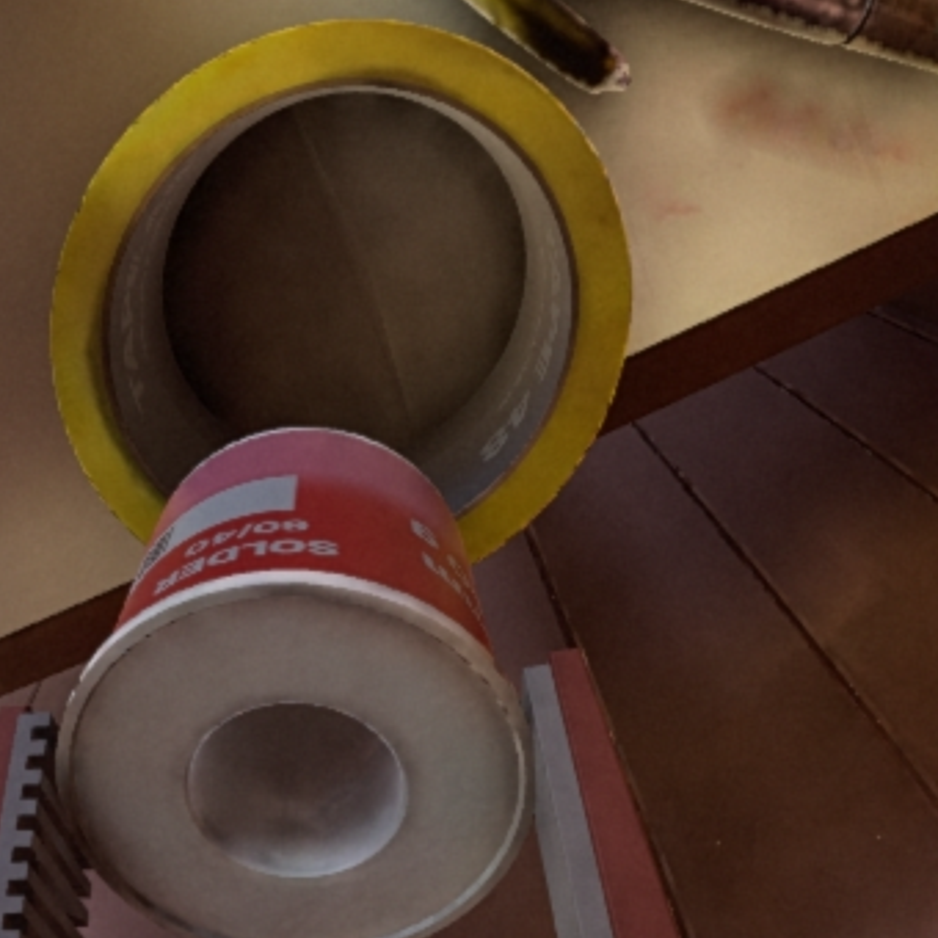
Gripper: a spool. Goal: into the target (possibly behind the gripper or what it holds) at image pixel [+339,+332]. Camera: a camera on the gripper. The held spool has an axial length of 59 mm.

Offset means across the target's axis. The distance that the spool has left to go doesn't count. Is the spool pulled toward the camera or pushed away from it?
pushed

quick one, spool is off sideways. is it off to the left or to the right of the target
to the left

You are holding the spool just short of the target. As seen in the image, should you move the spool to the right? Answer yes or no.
Yes
